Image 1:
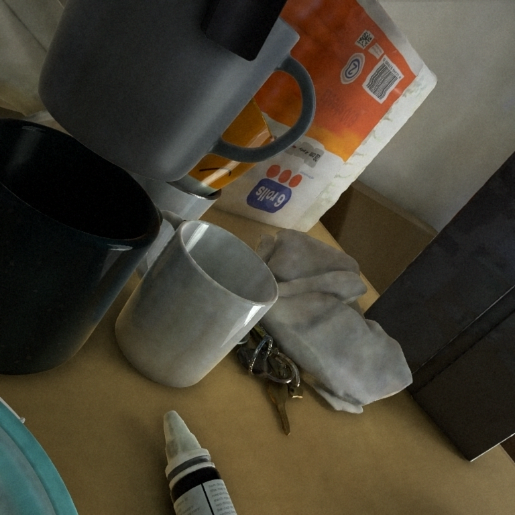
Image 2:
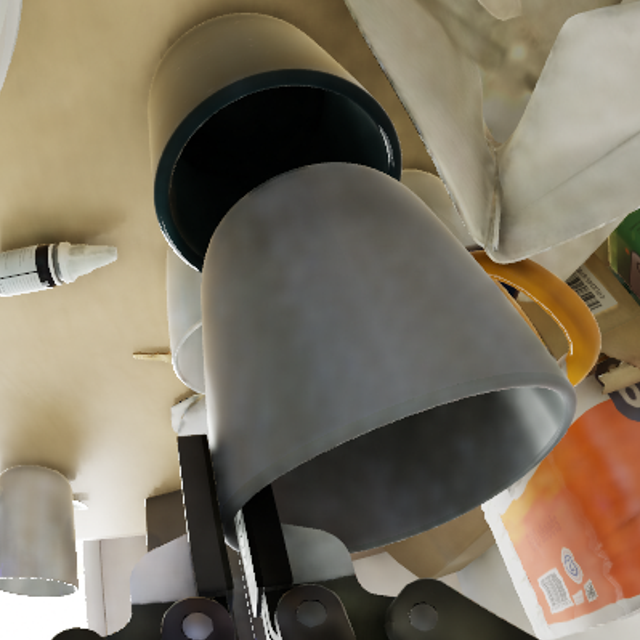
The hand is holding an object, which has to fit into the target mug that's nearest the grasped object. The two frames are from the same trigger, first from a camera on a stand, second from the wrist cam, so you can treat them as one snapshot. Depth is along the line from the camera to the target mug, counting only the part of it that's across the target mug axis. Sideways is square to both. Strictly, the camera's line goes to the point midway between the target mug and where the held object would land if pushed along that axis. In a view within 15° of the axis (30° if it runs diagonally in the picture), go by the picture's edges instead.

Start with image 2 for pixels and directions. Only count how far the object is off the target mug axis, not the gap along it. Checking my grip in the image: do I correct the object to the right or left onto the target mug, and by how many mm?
Left, 1.0 mm

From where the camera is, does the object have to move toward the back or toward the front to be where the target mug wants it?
front
